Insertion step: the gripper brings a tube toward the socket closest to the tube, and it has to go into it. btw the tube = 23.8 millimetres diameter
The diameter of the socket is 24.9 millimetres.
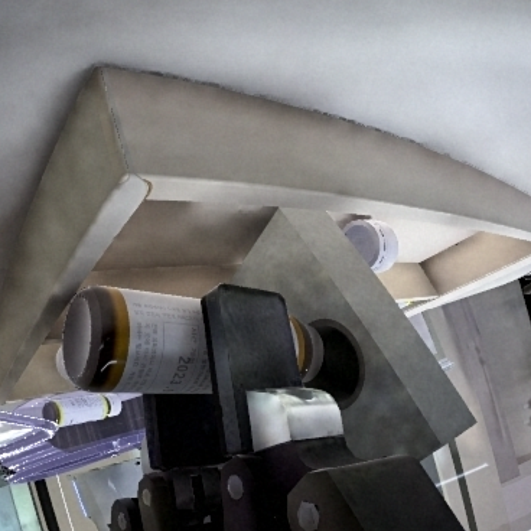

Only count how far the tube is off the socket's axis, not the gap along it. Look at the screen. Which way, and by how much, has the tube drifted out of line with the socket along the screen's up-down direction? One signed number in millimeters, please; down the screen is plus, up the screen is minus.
-5 mm
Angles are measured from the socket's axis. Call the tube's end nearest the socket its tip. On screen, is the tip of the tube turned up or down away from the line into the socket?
down
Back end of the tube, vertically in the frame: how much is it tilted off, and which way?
11°, up
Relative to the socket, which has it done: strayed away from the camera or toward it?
away
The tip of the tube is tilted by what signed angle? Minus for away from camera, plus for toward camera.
-2°
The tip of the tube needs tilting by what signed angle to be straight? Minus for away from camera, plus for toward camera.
+2°
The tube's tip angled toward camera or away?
away
